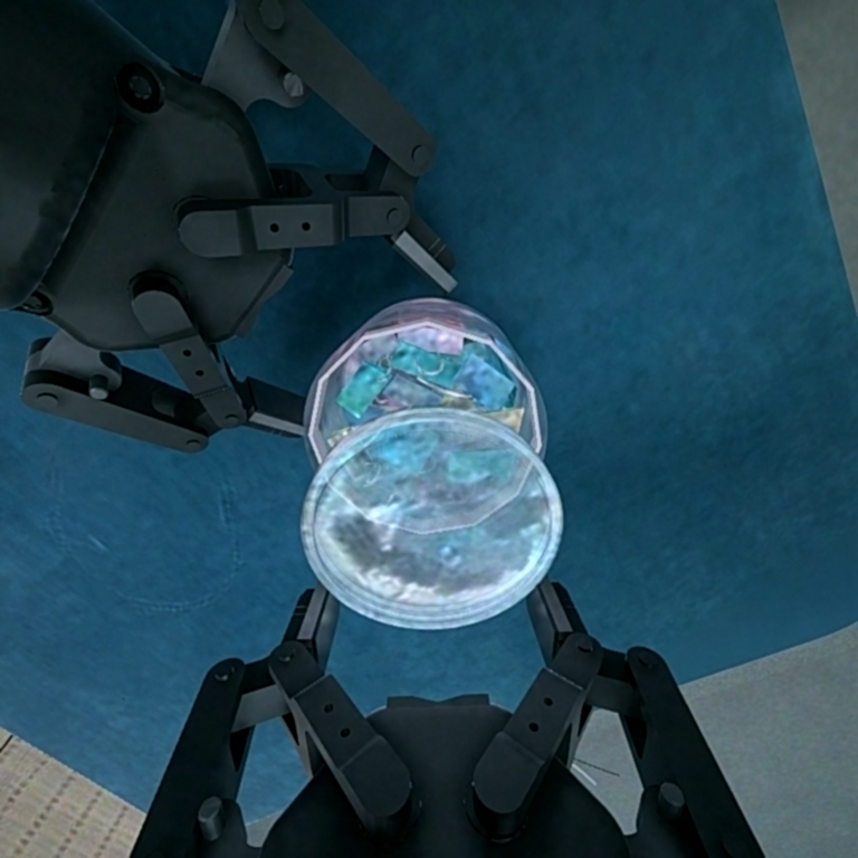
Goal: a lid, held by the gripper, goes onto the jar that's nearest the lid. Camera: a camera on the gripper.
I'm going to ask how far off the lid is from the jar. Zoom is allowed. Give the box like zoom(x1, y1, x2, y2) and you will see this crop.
zoom(170, 220, 690, 740)
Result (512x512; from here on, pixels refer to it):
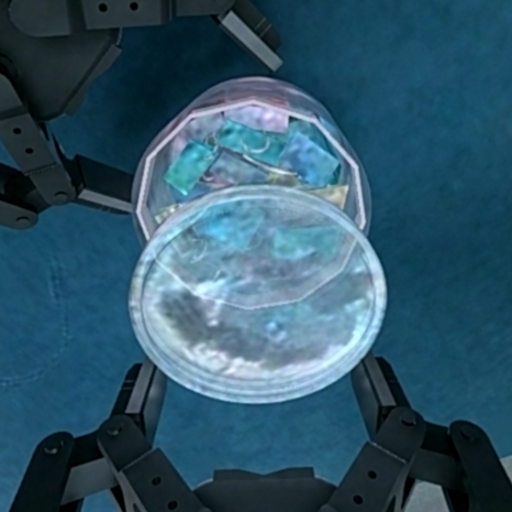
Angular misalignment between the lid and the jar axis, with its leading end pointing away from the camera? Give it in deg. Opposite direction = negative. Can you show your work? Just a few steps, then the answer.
If it were straight, the lid would be seen about 37° from end-on
It's seen about 37° from end-on
Its tail end leans 37 - 37 = 0°
Answer: 0
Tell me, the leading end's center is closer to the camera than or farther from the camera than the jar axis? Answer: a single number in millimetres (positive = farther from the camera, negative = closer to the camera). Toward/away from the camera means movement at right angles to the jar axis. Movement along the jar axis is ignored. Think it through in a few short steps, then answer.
Leading end at (257, 294), jar at (250, 217)
Gap along the axis ≈ 8.6 mm
Pushed straight on, it lands at (258, 282)
Its miss has a component of 64.5 px farther from the camera
Scale that way ≈ 2.04 px/mm
Offset = 64.5 / 2.04 = 31.6 mm
Answer: 31.6
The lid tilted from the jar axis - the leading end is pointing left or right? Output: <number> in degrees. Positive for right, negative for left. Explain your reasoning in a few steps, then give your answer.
Leading end at (257, 294)
10 mm back along its center line: (258, 309)
If it were straight, that would be at (256, 309)
The difference has a component of 1.6 px right
At about 2.51 px/mm, that's 1.6 / 2.51 = 0.6 mm
Its tail end leans asin(0.6 / 10) = 3° that way, so its leading end points left
Answer: -3
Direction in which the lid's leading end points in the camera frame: [-0.02, -0.42, 0.91]
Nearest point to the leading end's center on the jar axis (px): (249, 226)
